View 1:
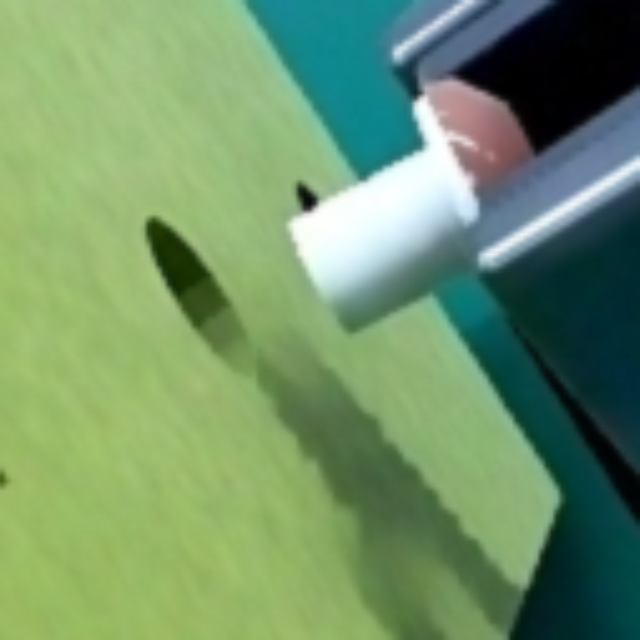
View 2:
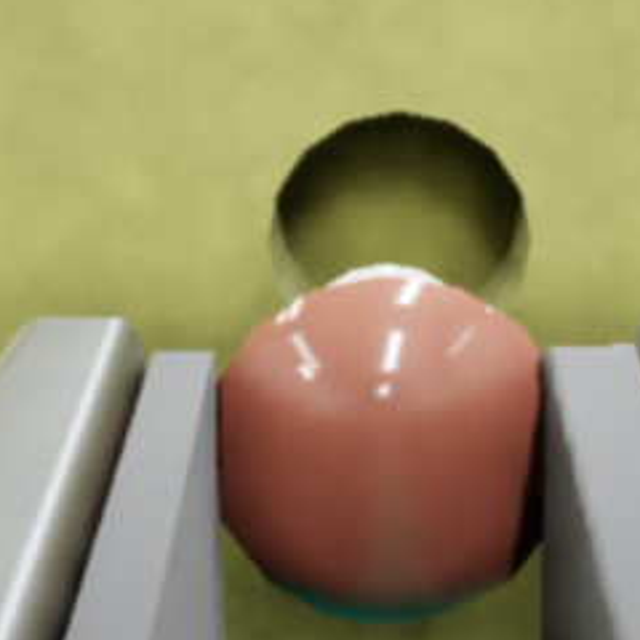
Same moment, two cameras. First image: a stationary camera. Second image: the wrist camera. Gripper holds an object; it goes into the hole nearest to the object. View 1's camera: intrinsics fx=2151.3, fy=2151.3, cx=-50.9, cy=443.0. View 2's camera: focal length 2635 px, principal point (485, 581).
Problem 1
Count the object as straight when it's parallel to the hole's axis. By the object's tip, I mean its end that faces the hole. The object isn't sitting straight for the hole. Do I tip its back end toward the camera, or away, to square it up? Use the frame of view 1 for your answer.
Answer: Toward
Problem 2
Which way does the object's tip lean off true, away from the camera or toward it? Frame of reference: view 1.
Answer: Toward
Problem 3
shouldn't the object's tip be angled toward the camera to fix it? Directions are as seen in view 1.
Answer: no
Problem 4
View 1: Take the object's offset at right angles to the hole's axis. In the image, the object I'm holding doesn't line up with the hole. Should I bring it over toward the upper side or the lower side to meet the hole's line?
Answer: upper
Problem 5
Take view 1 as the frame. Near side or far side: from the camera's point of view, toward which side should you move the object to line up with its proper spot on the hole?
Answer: Near side
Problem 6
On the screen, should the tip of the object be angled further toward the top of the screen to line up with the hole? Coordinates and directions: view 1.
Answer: No
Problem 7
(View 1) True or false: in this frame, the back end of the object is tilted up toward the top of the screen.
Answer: False
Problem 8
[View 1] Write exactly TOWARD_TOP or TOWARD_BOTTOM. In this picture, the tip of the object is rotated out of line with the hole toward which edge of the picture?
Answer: TOWARD_TOP
